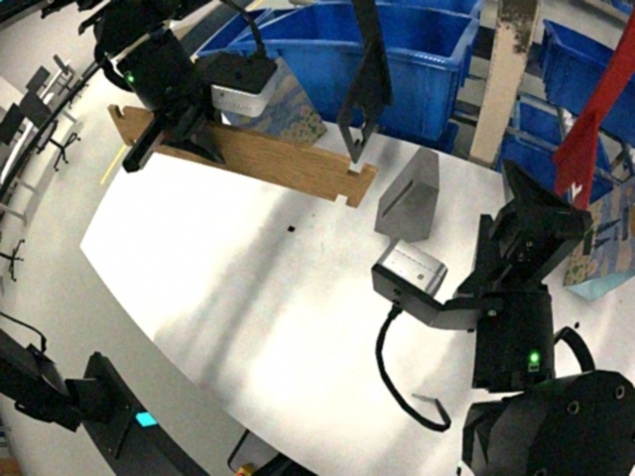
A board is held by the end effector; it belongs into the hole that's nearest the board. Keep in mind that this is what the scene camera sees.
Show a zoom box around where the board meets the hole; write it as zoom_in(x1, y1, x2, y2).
zoom_in(150, 20, 450, 320)
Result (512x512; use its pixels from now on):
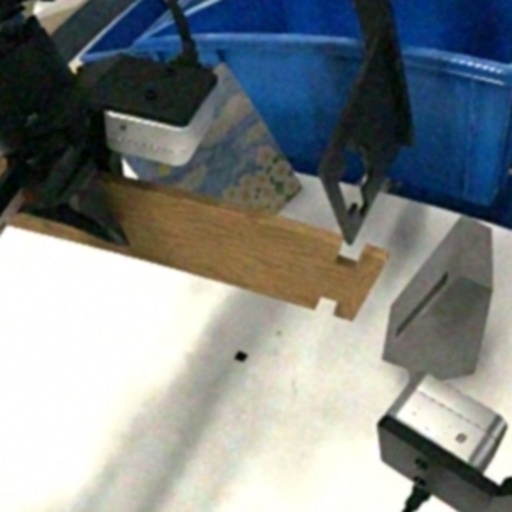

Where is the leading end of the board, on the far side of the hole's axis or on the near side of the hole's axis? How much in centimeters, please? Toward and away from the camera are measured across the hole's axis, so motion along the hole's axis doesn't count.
Unclear from this view: probably between 1.00 cm to the near side and 0.40 cm to the far side. A closer look or another angle would help.

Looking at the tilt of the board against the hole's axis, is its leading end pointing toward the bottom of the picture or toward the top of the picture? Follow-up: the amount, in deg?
2° up

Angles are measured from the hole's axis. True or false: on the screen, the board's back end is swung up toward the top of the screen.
False

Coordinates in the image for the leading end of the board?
(369, 289)

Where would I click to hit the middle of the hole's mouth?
(419, 307)

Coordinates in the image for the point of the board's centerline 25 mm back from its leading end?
(330, 276)

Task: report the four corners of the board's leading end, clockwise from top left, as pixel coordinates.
(390, 249), (388, 260), (352, 323), (354, 313)

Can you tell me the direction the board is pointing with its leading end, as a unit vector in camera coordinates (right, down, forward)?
[0.96, 0.29, 0.04]

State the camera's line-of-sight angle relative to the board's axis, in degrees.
81

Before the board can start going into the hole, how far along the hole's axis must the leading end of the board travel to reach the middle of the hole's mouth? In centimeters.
3.29 cm

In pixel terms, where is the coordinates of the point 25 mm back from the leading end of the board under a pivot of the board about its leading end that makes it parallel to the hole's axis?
(331, 275)

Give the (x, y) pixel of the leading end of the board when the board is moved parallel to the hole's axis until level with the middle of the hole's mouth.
(418, 308)
